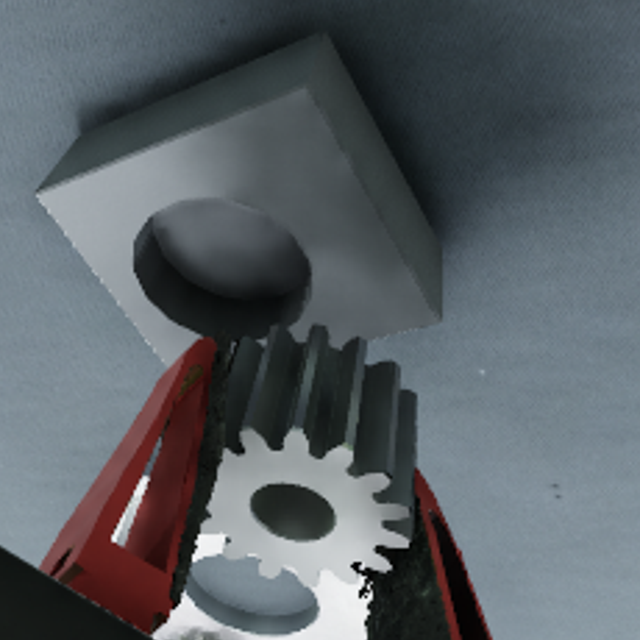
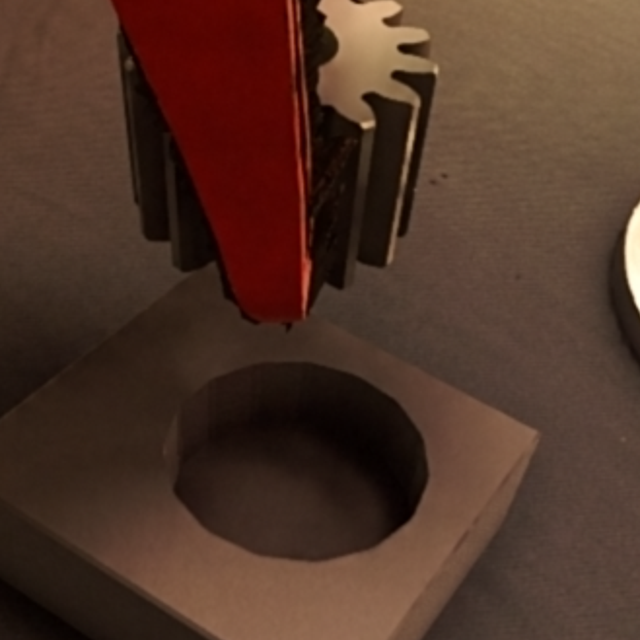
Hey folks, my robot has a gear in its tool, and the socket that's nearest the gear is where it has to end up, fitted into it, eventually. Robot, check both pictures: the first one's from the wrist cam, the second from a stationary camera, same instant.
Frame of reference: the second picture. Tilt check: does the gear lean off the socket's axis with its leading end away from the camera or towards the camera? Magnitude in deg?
away, 2 degrees
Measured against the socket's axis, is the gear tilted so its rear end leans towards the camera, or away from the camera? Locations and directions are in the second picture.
towards
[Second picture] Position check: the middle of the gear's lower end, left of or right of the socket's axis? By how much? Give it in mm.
left, 7.4 mm
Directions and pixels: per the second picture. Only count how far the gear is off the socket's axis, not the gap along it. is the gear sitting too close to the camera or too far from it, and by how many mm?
too far from the camera, 25.8 mm
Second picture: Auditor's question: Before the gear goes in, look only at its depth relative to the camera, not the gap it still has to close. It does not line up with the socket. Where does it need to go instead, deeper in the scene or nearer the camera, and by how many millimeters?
Nearer the camera, 25.8 mm
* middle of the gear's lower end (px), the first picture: (314, 400)
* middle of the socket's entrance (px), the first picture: (221, 273)
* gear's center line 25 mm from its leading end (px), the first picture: (292, 511)
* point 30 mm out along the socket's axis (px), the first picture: (185, 371)
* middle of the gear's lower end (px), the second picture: (273, 208)
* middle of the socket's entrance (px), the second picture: (298, 452)
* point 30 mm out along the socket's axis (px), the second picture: (315, 306)
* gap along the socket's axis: 27.1 mm
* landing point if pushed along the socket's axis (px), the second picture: (265, 342)
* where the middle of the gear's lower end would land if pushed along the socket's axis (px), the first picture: (330, 308)
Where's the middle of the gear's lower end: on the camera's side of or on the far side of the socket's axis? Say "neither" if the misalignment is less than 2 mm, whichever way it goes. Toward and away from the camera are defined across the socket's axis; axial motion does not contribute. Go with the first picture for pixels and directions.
neither
